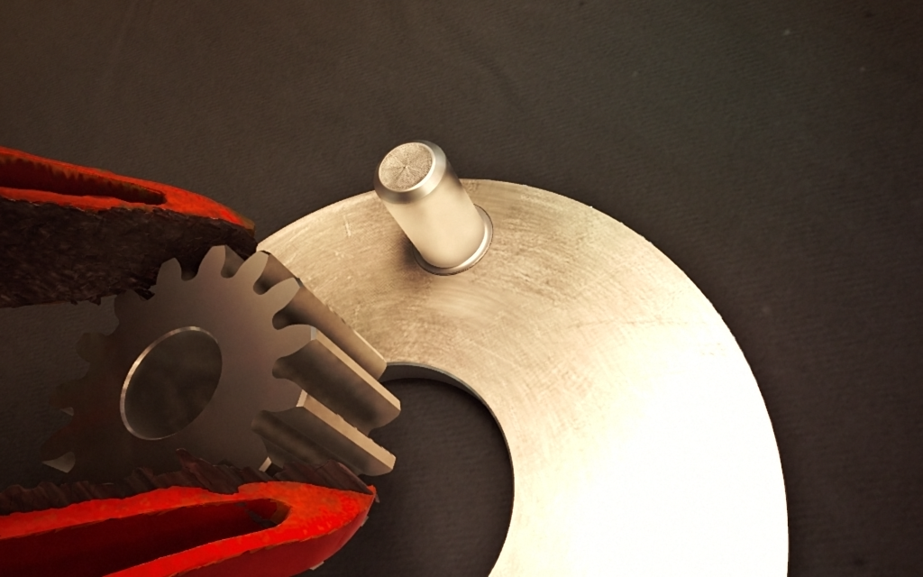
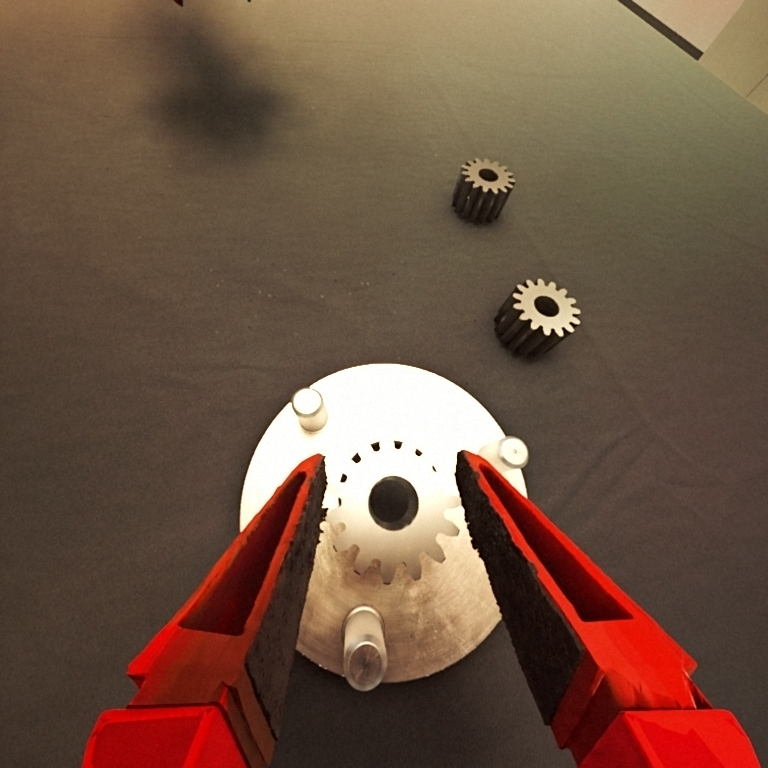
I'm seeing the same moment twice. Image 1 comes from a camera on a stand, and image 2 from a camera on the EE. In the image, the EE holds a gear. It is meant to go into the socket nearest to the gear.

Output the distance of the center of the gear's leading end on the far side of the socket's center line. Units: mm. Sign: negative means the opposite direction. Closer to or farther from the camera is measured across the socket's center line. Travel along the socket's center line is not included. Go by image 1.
+5.5
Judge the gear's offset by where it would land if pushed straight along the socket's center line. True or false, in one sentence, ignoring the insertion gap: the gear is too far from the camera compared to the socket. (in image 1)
True, it is too far from the camera.
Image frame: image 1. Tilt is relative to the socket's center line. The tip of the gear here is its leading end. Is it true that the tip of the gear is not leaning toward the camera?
No
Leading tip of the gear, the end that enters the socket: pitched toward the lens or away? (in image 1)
Toward the lens
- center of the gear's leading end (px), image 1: (278, 445)
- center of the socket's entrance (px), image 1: (377, 493)
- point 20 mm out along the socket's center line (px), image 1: (326, 464)
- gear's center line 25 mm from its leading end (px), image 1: (172, 382)
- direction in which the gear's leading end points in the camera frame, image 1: [0.36, 0.49, 0.79]
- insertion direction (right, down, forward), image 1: [0.32, 0.45, 0.83]
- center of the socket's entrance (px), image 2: (391, 492)
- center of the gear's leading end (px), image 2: (389, 500)
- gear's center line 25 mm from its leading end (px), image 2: (393, 501)
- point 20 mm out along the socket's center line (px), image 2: (397, 490)
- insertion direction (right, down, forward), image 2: [-0.10, 0.39, 0.92]
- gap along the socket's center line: 26.3 mm
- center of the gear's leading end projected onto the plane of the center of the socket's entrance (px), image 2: (382, 501)
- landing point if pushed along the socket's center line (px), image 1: (351, 486)
